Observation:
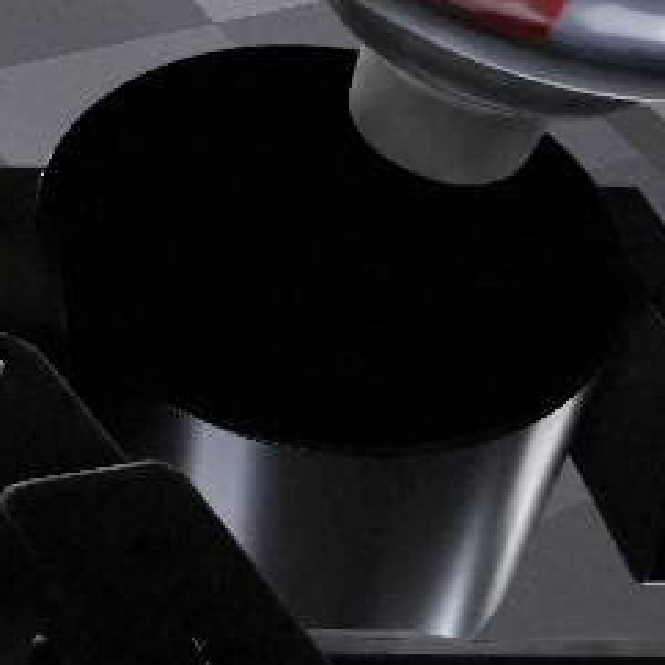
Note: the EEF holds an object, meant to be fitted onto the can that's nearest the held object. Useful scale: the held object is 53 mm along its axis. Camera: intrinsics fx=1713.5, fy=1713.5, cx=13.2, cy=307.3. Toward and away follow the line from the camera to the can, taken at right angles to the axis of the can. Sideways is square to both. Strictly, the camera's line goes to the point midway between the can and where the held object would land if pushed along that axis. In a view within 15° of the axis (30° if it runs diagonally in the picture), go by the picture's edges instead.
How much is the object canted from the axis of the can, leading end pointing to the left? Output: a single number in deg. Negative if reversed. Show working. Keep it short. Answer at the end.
Leading end at (329, 223)
50 mm back along its center line: (257, 553)
If it were straight, that would be at (192, 555)
The difference has a component of 59.2 px to the right
At about 9.22 px/mm, that's 59.2 / 9.22 = 6.4 mm
Its rear end leans asin(6.4 / 50) = 7° that way, so its leading end points to the left
So: 7

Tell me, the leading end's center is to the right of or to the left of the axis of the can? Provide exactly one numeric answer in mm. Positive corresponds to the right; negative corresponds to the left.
-5.3

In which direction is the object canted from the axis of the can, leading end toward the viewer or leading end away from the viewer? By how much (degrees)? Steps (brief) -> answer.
Leading end at (329, 223)
50 mm back along its center line: (257, 553)
If it were straight, that would be at (192, 555)
The difference has a component of 24.8 px away from the viewer
At about 6.98 px/mm, that's 24.8 / 6.98 = 3.6 mm
Its rear end leans asin(3.6 / 50) = 4° that way, so its leading end points toward the viewer
So: toward, 4°

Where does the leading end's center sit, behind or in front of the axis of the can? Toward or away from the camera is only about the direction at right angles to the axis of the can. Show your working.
Leading end at (329, 223), can at (436, 128)
Gap along the axis ≈ 7.3 mm
Pushed straight on, it lands at (355, 162)
Its miss has a component of 62.1 px toward the viewer
Scale that way ≈ 6.68 px/mm
Offset = 62.1 / 6.68 = 9.3 mm
So: in front
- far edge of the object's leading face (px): (401, 58)
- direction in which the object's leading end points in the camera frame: [0.03, -0.69, -0.72]
